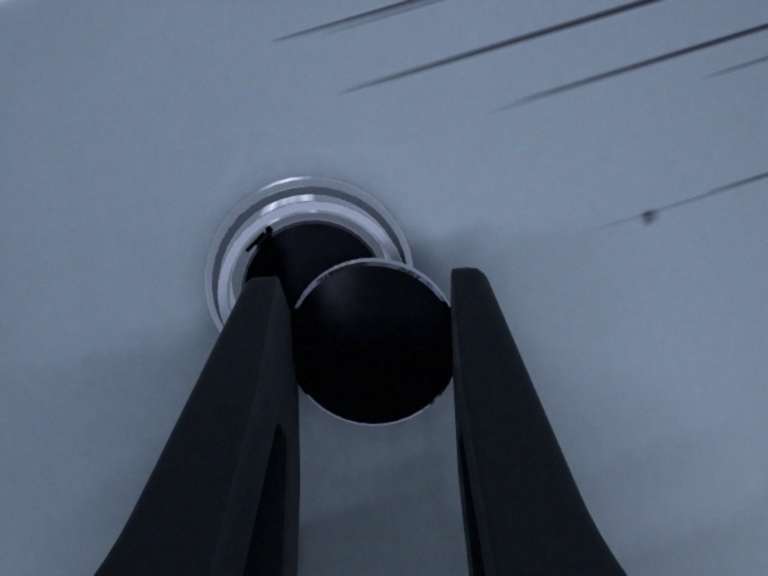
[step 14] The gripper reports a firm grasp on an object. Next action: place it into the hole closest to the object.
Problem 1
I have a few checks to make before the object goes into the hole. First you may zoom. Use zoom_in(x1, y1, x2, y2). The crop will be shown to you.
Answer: zoom_in(120, 106, 590, 576)
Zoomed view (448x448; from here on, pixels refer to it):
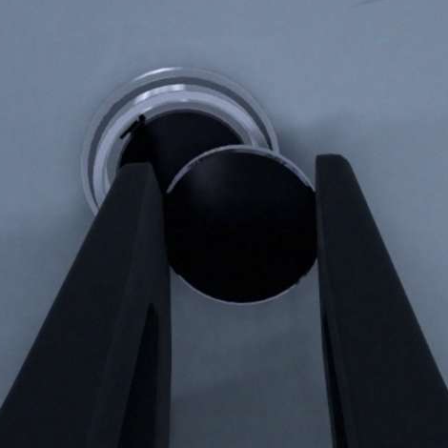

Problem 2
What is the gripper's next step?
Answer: Swing the object's back end 9° right and 4° away from the camera, pivoting on its leading end. Shift the object 5.6 mm left and 2.6 mm toward the camera. Then guide it straight in.
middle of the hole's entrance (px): [184, 179]
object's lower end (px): [241, 221]
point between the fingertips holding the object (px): [237, 184]
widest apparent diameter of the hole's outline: 159 px
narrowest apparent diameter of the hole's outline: 150 px
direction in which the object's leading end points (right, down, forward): [0.03, -0.26, 0.97]
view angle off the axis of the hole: 17°
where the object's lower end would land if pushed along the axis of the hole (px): [227, 184]
